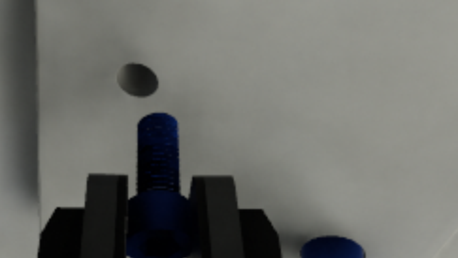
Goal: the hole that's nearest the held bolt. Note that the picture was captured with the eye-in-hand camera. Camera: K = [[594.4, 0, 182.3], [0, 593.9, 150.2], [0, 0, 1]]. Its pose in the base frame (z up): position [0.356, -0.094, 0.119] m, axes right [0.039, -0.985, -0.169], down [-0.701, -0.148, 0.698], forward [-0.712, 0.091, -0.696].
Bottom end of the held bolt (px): x=157, y=125
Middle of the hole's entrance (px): x=137, y=80
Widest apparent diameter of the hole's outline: 42 px
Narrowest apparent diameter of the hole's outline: 32 px
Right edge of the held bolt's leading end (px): x=177, y=128
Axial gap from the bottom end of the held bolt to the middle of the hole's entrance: 11.1 mm
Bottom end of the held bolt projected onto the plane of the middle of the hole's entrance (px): x=167, y=90

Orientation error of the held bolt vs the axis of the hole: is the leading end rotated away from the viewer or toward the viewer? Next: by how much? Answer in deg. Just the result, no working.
Toward, 3 degrees

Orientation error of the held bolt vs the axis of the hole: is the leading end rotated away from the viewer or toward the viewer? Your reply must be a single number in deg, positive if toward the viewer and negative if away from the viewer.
3

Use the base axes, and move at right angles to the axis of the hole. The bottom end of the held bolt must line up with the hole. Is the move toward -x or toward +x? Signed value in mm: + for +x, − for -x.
1.5

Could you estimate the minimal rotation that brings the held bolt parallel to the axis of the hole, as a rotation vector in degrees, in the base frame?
[-12, 6, 0]

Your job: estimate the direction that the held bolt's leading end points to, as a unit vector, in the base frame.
[0.11, 0.21, -0.97]

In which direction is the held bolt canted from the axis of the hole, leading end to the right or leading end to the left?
Left

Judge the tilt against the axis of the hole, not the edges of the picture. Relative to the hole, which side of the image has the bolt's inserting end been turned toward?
Left

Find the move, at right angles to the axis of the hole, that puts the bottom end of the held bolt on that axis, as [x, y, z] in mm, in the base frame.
[1.5, 6.8, 0.0]

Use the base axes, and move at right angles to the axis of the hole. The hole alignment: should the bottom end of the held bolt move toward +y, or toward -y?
+y
